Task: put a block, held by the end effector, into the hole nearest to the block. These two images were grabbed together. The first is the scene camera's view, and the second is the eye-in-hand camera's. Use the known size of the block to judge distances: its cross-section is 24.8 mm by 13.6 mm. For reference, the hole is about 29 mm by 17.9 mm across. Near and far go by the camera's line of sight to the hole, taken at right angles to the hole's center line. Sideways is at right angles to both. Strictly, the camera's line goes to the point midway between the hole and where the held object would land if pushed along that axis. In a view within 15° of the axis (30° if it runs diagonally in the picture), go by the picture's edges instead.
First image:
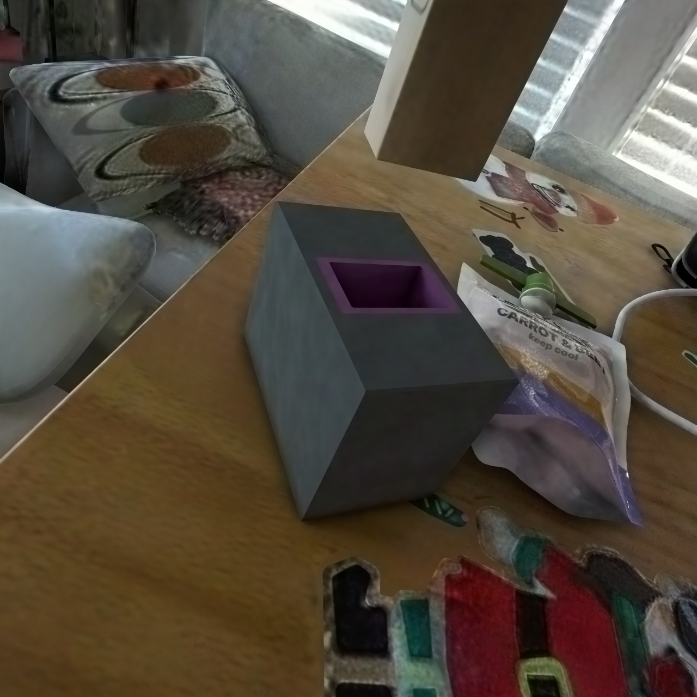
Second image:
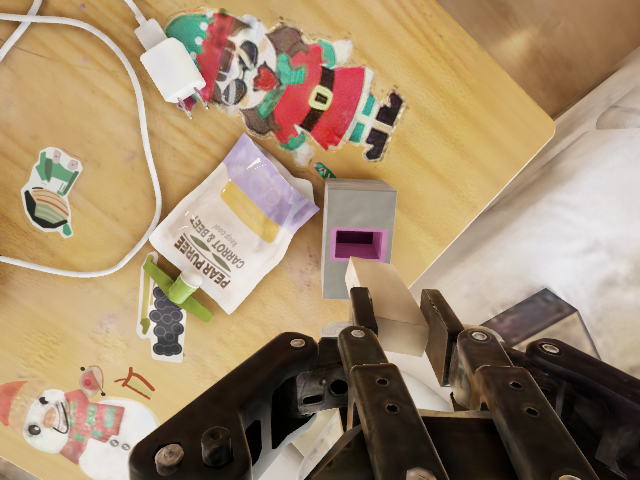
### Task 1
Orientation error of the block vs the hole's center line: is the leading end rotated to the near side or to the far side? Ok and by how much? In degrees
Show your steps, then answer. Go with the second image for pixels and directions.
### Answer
Leading end at (369, 271)
50 mm back along its center line: (385, 309)
If it were straight, that would be at (384, 310)
The difference has a component of 0.3 px to the near side
At about 2.07 px/mm, that's 0.3 / 2.07 = 0.1 mm
Its rear end leans asin(0.1 / 50) = 0° that way
=> 0°
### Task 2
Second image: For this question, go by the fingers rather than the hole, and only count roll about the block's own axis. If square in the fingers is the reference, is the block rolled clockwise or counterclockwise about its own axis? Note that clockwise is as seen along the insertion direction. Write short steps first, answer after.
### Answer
Across its leading end, its midline runs from (347, 267) to (390, 275)
Square in the fingers, that would run from (346, 271) to (391, 271)
So it's rolled about 11° clockwise
=> Clockwise
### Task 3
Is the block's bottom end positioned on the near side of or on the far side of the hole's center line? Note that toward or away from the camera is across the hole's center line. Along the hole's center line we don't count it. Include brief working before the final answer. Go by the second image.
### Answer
The second image: leading end at (369, 271), hole at (358, 245)
The first image: leading end at (419, 157), hole at (389, 285)
Let g be the gap along the axis, d the offset away from the second image's camera, and s the offset to the right in the second image
s ≈ -0.2 mm
In the second image it looks 15.9 mm out along the axis: 0.3 g + 0.95 d = 15.9
In the first image it looks 29.0 mm out along the axis: 0.85 g + 0.24 d - 0.47 s = 29.0
Solving: g = 32.1 mm, d = 6.6 mm
=> Far side
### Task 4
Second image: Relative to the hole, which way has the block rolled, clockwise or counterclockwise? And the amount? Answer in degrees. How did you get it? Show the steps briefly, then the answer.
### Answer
Across its leading end, its midline runs from (347, 267) to (390, 275)
Matched to the hole, that would run from (346, 270) to (391, 272)
So it's rolled about 10° clockwise
=> Clockwise, 10°
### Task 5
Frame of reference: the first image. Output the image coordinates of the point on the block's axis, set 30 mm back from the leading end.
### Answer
(480, 10)
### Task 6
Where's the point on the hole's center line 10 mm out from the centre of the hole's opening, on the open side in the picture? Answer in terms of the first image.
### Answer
(403, 254)
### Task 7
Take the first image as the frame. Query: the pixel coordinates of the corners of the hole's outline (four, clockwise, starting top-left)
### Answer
(328, 262), (421, 266), (449, 308), (351, 307)
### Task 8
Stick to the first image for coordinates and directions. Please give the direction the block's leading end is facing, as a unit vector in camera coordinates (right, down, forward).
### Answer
[-0.30, 0.70, 0.65]
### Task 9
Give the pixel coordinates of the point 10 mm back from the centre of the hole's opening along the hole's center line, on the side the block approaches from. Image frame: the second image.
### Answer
(360, 249)
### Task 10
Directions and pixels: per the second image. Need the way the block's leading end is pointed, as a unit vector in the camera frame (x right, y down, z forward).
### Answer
[-0.02, -0.26, 0.96]
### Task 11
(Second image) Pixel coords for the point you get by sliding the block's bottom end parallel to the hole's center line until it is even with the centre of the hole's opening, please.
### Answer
(362, 254)
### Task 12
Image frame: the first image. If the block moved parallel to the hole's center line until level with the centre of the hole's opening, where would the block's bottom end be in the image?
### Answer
(372, 270)
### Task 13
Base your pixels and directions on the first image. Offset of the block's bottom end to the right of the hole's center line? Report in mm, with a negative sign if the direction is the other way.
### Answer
-5.6
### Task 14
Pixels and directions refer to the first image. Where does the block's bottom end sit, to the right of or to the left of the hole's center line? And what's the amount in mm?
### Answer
Left, 5.6 mm
